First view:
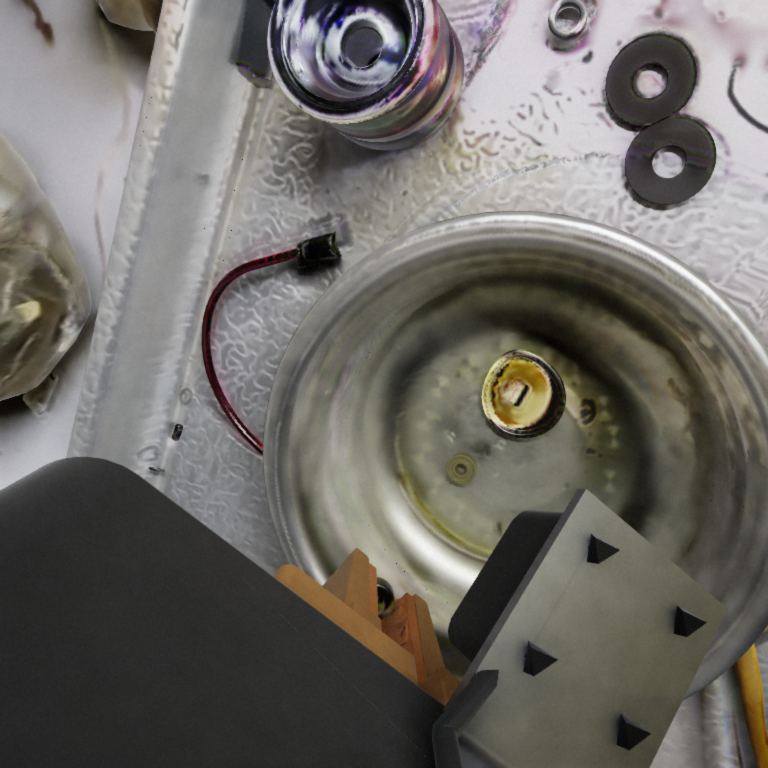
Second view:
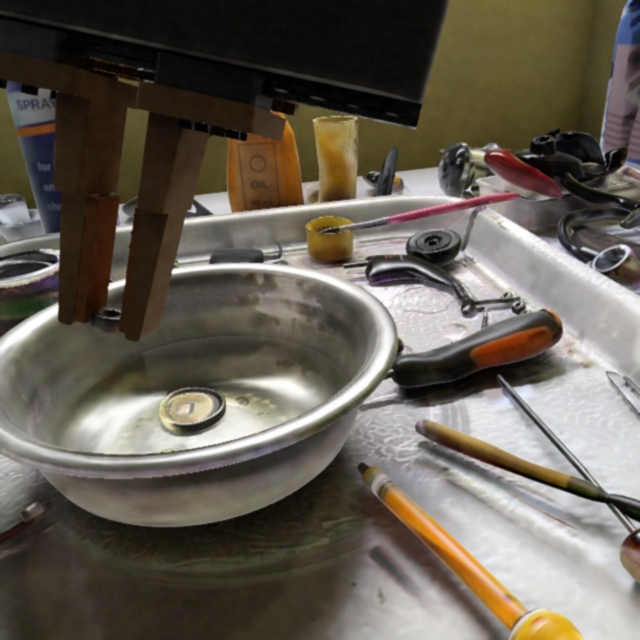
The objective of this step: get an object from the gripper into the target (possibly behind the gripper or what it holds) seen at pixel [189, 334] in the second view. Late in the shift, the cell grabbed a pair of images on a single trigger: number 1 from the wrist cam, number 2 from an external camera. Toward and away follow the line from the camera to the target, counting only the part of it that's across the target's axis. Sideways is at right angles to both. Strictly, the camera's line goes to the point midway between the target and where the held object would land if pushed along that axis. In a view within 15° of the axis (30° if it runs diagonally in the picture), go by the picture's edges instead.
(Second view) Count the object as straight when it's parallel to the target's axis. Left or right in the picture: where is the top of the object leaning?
Right
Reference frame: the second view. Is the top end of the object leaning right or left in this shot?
Right.
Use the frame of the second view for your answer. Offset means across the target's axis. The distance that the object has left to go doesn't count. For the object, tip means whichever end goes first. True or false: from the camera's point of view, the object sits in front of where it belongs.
True
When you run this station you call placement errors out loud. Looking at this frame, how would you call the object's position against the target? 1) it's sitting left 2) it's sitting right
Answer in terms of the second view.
1
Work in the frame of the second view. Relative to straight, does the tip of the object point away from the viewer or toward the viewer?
toward
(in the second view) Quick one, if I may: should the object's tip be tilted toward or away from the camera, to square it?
Away
